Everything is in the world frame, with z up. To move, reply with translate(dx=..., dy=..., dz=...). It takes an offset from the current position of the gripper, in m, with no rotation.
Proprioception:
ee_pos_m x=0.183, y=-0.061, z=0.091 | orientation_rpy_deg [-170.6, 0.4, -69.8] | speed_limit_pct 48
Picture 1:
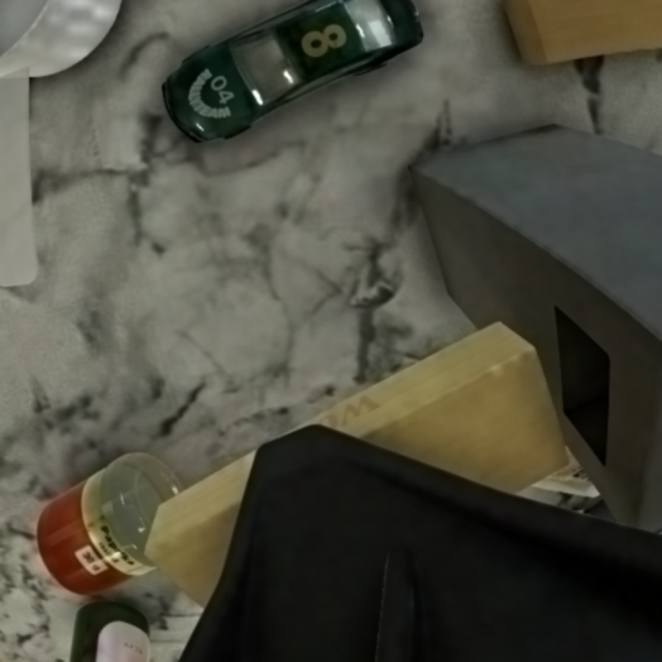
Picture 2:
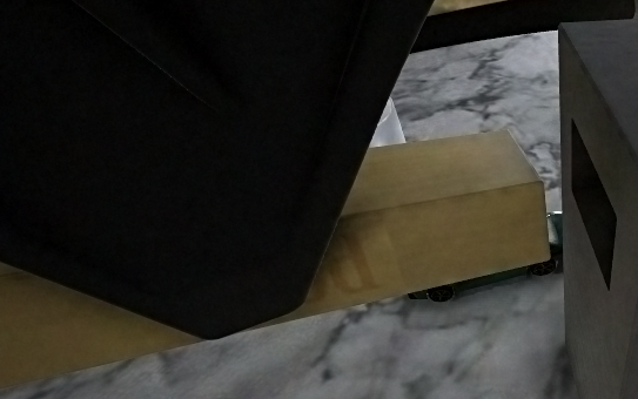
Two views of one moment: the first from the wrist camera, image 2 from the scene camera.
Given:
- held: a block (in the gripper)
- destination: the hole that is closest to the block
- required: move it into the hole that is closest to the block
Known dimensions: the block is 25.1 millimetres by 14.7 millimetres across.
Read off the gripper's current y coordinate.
-0.061
